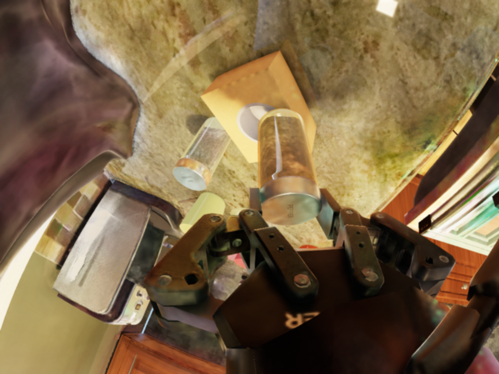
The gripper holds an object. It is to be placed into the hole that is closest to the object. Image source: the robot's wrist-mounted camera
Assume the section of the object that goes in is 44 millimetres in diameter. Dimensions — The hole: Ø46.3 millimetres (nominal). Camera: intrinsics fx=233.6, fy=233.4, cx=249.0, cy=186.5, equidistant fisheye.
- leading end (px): (281, 126)
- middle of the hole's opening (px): (261, 125)
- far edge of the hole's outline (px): (256, 140)
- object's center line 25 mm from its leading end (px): (283, 144)
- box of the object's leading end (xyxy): [258, 107, 303, 142]
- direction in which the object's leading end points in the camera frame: [0.02, -0.80, 0.60]
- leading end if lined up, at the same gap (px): (259, 129)
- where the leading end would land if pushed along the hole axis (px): (282, 121)

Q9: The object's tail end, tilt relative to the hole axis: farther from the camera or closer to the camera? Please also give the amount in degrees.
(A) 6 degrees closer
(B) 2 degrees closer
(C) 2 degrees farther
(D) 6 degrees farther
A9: A

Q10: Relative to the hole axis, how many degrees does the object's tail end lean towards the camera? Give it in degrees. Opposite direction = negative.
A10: 6

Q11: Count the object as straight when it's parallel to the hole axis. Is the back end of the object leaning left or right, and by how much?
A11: Right, 16°

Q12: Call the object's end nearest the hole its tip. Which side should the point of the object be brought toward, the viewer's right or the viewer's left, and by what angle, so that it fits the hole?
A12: The viewer's right, 16°

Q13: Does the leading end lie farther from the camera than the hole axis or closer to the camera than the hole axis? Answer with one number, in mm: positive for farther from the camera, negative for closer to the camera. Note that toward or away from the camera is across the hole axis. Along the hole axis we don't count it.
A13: -14.2
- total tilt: 17 degrees
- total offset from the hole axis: 22.7 mm
